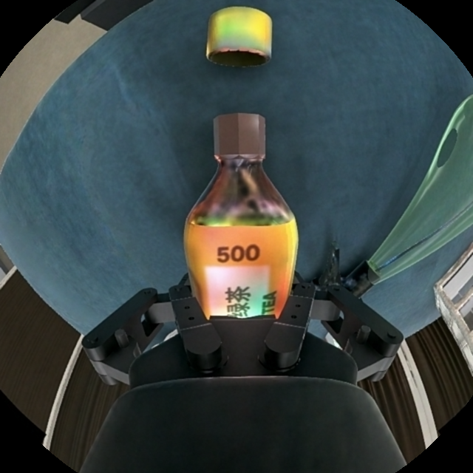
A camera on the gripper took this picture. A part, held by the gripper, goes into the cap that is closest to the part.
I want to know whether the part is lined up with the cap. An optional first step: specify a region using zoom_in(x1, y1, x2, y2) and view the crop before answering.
zoom_in(120, 0, 400, 280)
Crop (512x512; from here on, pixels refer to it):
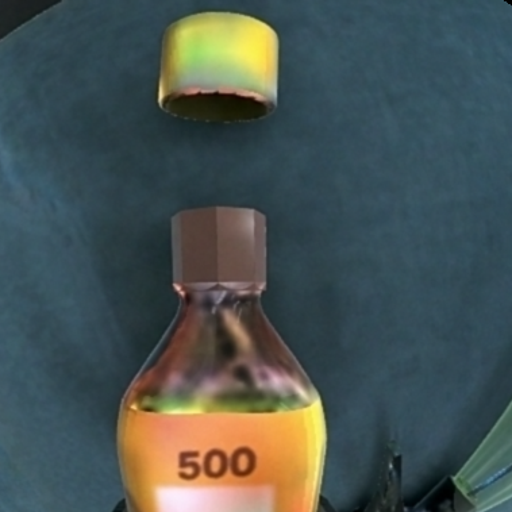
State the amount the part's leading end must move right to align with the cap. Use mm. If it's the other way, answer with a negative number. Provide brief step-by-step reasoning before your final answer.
Leading end at (218,215), cap at (217,108)
Gap along the axis ≈ 34.0 mm
Pushed straight in, it lands at (223,110)
Its miss has a component of 5.8 px right
Scale that way ≈ 3.53 px/mm
Offset = 5.8 / 3.53 = 1.6 mm
=> -1.6
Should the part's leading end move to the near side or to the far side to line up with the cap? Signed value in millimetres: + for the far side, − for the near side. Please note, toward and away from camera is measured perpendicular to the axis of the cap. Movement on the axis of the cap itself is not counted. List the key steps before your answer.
Leading end at (218,215), cap at (217,108)
Gap along the axis ≈ 34.0 mm
Pushed straight in, it lands at (223,110)
Its miss has a component of 1.9 px to the far side
Scale that way ≈ 0.97 px/mm
Offset = 1.9 / 0.97 = 2.0 mm
=> -2.0
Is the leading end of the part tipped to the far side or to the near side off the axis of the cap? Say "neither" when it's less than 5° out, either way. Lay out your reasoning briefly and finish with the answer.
Leading end at (218,215)
50 mm back along its center line: (221,375)
If it were straight, that would be at (211,367)
The difference has a component of 9.4 px to the near side
At about 1.21 px/mm, that's 9.4 / 1.21 = 7.8 mm
Its rear end leans asin(7.8 / 50) = 9° that way, so its leading end points to the far side
=> Far side
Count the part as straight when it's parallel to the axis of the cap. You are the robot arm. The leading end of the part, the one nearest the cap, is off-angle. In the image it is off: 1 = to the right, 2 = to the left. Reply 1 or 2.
2
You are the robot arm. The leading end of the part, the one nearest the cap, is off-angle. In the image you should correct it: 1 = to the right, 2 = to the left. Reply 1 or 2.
1
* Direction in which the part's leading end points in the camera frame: [-0.02, -0.91, -0.41]
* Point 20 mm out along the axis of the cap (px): (214,169)
